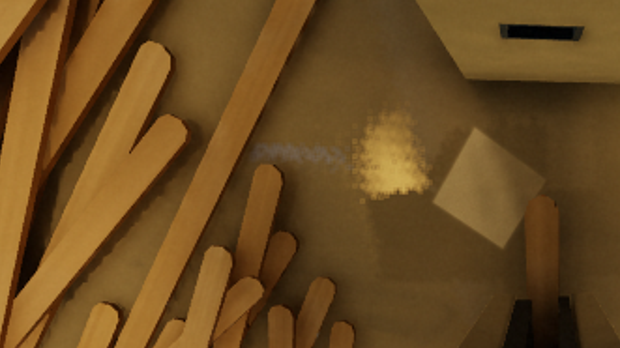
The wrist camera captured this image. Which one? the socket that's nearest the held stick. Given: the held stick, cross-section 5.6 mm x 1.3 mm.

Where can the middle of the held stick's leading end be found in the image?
(541,194)
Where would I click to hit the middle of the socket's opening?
(541,32)
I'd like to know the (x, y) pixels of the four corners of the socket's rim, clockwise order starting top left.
(506,25), (576,27), (572,39), (508,37)
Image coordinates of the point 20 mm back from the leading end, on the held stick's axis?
(543,310)
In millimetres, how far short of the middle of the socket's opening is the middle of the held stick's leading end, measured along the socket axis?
22 mm
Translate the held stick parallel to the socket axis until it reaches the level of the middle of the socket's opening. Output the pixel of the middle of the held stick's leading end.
(540,33)
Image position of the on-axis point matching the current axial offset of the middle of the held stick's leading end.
(542,194)
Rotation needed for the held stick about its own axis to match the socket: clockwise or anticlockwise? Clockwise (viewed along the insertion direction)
Clockwise
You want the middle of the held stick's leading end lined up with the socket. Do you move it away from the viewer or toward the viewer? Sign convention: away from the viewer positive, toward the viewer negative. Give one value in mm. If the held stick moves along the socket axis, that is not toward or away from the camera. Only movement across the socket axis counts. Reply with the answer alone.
0
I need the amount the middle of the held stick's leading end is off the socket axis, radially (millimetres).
0 mm
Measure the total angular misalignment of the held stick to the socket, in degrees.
1 degree
